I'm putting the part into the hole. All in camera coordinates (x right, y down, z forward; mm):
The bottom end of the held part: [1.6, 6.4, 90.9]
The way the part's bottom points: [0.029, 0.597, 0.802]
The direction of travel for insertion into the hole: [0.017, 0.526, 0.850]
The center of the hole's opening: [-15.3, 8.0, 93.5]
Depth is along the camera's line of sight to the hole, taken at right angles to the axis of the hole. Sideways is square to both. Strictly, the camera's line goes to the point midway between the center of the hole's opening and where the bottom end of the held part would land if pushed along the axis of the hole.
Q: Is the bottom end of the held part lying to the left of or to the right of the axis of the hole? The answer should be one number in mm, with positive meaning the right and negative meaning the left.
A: 16.7

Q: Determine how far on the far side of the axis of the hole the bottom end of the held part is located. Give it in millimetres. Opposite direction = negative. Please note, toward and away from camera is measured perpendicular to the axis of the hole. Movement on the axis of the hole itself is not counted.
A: -3.2

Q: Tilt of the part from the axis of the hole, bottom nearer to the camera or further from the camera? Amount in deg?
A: Nearer, 5°
